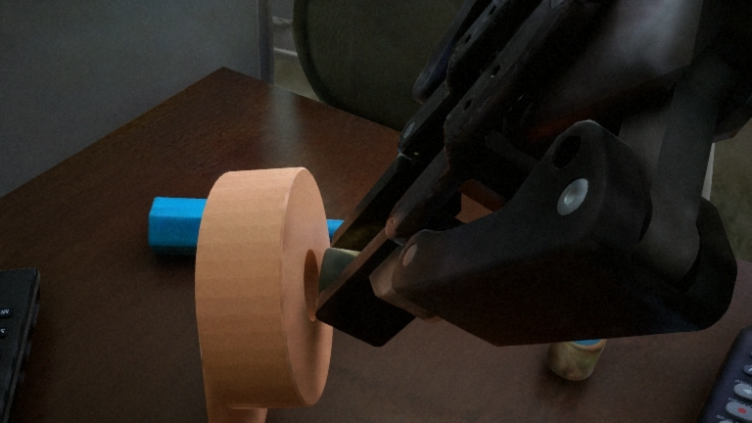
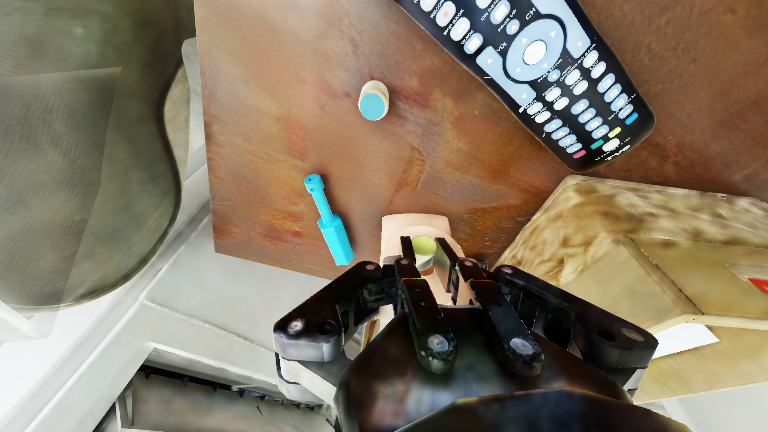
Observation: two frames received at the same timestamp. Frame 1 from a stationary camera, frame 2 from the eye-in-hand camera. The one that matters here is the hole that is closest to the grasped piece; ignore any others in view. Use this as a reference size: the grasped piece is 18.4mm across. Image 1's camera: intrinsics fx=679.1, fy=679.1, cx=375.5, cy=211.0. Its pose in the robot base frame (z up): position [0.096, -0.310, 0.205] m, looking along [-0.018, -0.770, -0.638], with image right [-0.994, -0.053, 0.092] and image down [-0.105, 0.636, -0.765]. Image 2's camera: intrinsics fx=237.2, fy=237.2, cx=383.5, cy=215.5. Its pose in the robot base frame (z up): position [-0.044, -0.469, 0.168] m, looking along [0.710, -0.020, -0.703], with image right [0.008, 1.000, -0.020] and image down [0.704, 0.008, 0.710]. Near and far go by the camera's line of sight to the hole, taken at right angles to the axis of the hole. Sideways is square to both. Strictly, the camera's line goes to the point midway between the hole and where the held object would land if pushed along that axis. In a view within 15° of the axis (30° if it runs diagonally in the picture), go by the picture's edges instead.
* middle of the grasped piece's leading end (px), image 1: (321, 279)
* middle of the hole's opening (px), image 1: (311, 284)
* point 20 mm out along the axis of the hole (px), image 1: (383, 281)
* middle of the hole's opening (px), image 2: (423, 262)
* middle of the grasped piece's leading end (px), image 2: (419, 260)
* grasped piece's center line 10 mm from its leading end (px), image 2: (421, 252)
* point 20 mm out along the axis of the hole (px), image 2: (427, 251)
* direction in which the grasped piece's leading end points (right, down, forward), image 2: [-0.05, 0.70, 0.71]
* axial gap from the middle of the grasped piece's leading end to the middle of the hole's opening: 2.2 mm
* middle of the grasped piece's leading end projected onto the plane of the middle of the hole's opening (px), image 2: (419, 261)
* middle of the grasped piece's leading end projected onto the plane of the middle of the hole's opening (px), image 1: (314, 279)
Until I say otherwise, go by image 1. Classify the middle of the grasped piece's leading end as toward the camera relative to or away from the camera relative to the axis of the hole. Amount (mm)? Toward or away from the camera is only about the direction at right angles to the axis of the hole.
away, 3.0 mm
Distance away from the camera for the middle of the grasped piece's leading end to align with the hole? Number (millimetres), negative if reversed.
-3.0
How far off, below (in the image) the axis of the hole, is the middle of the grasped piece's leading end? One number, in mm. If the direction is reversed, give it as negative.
-1.4
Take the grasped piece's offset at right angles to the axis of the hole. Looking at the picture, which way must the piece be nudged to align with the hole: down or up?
Down
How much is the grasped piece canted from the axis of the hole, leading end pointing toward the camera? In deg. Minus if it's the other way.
6
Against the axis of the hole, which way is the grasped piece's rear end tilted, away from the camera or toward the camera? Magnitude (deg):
away, 6°
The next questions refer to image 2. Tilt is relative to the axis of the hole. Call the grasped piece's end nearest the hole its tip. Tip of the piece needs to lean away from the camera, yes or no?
Yes
